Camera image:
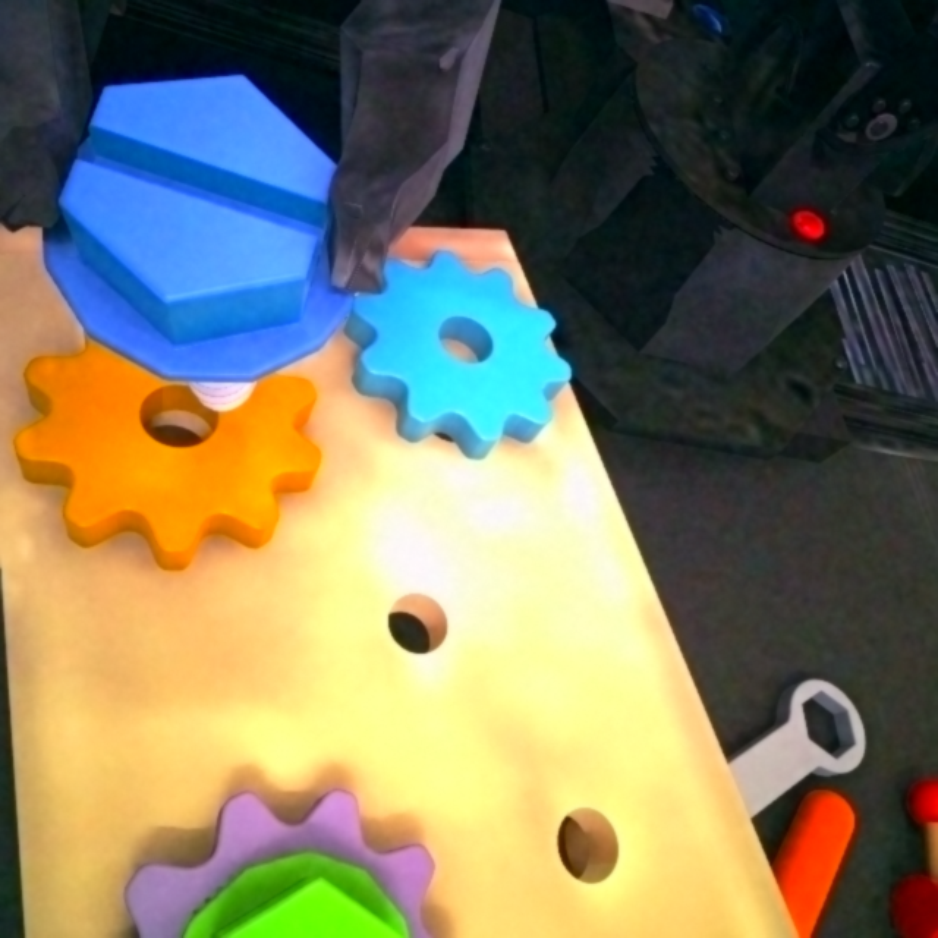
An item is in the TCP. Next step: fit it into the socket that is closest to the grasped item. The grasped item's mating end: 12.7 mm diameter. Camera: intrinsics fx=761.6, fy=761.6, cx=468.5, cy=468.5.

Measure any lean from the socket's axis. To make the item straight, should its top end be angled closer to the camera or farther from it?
It should be angled farther from the camera.
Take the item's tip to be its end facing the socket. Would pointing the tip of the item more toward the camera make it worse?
No
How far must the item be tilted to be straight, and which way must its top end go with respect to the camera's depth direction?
16 degrees, top end away from the camera
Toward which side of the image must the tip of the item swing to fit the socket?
Left
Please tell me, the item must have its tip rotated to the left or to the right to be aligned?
To the left.
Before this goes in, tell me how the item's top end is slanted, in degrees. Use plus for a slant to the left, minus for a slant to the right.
+5°
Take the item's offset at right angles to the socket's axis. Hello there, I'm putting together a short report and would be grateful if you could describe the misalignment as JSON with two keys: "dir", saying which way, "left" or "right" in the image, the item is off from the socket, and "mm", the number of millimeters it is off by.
{"dir": "right", "mm": 6.7}
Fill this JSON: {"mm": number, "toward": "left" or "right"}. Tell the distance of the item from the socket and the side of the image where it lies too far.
{"mm": 6.7, "toward": "right"}
